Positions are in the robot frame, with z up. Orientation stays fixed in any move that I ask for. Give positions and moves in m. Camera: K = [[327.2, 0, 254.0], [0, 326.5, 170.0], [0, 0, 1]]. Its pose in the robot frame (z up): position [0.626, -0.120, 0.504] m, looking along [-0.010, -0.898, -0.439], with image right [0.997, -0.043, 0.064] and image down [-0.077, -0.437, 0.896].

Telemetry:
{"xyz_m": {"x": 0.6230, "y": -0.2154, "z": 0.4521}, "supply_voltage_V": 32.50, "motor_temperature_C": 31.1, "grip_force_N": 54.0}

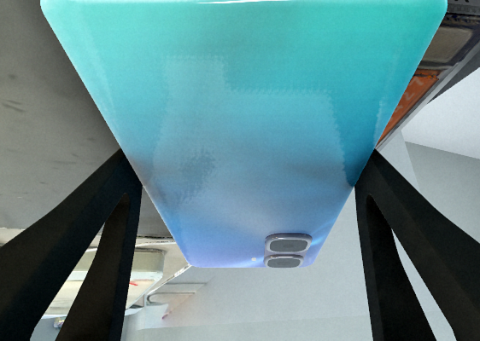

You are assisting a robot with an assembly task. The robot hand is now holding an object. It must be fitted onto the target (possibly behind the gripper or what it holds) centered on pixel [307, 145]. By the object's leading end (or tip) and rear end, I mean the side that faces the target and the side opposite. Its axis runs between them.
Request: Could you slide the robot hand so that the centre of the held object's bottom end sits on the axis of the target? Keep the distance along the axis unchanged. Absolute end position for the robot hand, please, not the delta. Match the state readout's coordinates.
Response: {"x": 0.6480, "y": -0.2158, "z": 0.4521}
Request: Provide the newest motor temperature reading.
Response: 31.1 C
